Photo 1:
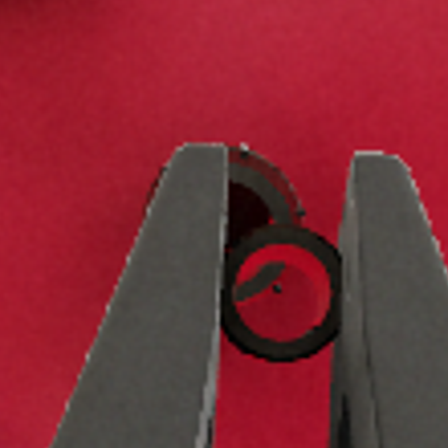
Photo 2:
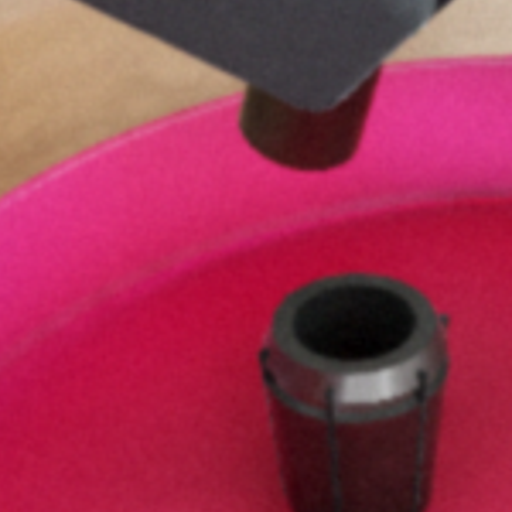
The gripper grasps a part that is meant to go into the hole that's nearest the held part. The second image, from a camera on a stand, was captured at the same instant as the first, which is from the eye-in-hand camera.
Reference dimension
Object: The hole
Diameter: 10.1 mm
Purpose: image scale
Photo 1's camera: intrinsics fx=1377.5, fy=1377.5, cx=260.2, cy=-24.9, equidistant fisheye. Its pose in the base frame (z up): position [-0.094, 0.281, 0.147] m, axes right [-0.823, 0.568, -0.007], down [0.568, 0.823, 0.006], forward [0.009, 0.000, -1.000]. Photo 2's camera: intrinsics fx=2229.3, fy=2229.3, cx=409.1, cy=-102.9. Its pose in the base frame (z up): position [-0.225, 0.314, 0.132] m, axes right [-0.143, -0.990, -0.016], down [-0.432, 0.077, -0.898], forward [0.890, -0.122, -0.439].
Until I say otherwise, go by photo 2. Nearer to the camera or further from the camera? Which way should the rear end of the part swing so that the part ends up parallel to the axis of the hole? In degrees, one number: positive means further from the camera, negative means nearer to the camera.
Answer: 10
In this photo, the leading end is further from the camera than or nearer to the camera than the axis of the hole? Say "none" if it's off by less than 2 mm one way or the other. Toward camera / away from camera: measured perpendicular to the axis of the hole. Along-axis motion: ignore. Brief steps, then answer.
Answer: Leading end at (298, 131), hole at (354, 322)
Gap along the axis ≈ 20.9 mm
Pushed straight in, it lands at (308, 352)
Its miss has a component of 28.1 px nearer to the camera
Scale that way ≈ 7.55 px/mm
Offset = 28.1 / 7.55 = 3.7 mm
Final answer: nearer
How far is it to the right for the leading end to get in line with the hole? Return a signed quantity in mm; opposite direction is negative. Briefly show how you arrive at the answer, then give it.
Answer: Leading end at (298, 131), hole at (354, 322)
Gap along the axis ≈ 20.9 mm
Pushed straight in, it lands at (308, 352)
Its miss has a component of 46.7 px to the left
Scale that way ≈ 12.29 px/mm
Offset = 46.7 / 12.29 = 3.8 mm
Final answer: 3.8
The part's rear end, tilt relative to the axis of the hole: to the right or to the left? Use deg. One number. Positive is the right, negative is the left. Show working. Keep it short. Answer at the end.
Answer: Leading end at (298, 131)
10 mm back along its center line: (326, 31)
If it were straight, that would be at (293, 17)
The difference has a component of 32.0 px to the right
At about 13.47 px/mm, that's 32.0 / 13.47 = 2.4 mm
Its rear end leans asin(2.4 / 10) = 14° that way, so its leading end points to the left
Final answer: 14
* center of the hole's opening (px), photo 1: (220, 233)
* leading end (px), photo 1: (276, 302)
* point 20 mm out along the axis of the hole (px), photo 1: (211, 281)
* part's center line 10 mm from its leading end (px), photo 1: (280, 296)
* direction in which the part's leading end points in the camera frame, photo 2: [-0.23, 0.80, 0.55]
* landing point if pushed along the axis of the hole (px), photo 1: (275, 249)
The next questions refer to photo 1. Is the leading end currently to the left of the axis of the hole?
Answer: no
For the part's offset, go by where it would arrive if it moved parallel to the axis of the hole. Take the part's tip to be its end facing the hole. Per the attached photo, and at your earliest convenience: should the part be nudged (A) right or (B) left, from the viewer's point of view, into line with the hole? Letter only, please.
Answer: B
